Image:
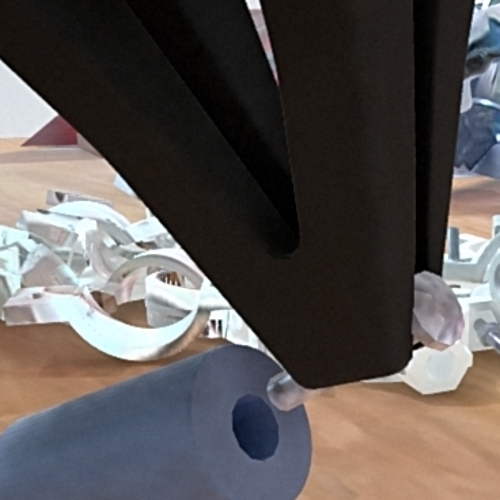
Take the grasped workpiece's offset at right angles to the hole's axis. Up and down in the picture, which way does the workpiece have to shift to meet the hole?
Down
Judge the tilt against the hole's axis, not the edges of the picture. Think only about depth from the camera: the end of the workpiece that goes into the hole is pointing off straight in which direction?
Away from the camera
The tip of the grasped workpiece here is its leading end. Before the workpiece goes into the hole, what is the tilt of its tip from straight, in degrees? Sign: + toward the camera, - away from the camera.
-9°
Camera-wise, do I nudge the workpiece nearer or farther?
farther
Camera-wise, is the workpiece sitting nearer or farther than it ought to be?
nearer
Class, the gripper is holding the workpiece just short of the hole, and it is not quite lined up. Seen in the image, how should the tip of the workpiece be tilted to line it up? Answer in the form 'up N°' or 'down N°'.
up 7°
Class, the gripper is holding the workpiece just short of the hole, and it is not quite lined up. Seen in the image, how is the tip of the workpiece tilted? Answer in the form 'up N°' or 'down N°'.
down 7°
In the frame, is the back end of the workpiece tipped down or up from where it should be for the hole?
up
